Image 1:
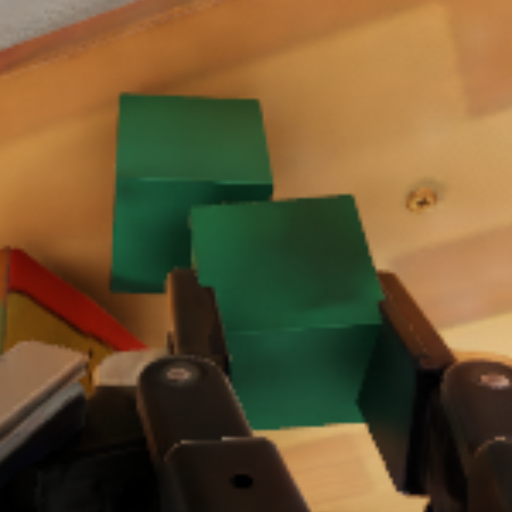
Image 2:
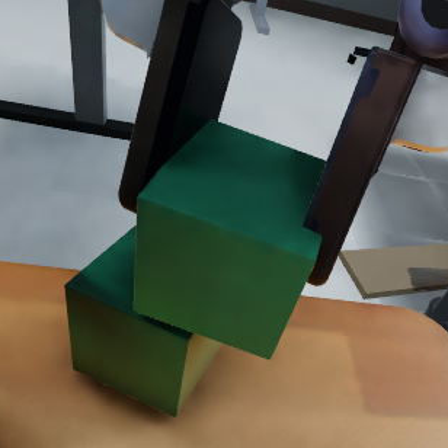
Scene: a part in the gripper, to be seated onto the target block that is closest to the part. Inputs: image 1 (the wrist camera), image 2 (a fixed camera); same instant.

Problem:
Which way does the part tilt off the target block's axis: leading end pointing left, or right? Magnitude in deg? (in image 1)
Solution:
left, 2.1°
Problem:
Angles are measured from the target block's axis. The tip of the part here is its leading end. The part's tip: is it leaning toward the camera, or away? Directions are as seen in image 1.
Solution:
toward
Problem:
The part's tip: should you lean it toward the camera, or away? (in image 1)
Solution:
away
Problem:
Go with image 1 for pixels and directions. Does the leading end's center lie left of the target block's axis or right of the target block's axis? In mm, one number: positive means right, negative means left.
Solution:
15.0
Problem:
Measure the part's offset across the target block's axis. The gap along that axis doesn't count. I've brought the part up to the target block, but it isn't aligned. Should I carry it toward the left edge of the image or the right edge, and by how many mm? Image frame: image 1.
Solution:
The left edge, 15.0 mm
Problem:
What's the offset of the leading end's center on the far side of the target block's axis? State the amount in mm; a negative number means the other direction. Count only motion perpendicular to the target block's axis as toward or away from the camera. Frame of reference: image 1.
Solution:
2.1
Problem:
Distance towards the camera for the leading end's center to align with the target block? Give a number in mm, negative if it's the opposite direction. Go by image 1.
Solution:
2.1
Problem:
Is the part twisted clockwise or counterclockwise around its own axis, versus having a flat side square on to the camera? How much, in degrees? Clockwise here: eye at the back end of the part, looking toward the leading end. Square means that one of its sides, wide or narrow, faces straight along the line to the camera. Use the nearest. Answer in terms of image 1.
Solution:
clockwise, 8.6°
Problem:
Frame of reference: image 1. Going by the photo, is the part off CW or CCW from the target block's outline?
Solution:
It's off 7.0° CCW.
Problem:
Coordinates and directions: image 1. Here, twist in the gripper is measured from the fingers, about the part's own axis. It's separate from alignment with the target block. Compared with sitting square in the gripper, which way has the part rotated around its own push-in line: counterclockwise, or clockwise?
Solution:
It has rotated counterclockwise, by 5.5 degrees.
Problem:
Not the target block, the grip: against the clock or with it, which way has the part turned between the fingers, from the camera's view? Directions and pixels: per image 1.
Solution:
against
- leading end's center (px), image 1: [269, 253]
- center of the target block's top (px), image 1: [188, 242]
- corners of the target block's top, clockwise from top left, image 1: [114, 177], [276, 184], [255, 300], [109, 294]
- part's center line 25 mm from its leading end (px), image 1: [290, 362]
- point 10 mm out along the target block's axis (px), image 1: [190, 277]
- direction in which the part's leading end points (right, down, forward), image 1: [-0.04, -0.71, 0.71]
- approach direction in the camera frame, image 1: [0.01, -0.62, 0.78]
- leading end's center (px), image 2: [224, 286]
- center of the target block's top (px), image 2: [160, 272]
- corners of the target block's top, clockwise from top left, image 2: [61, 284], [139, 219], [243, 263], [188, 340]
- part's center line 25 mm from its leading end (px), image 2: [246, 197]
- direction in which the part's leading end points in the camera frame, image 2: [-0.23, 0.64, 0.73]
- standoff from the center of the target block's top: 3.2 mm
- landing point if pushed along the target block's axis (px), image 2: [221, 296]
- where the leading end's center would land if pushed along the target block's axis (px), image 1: [267, 242]
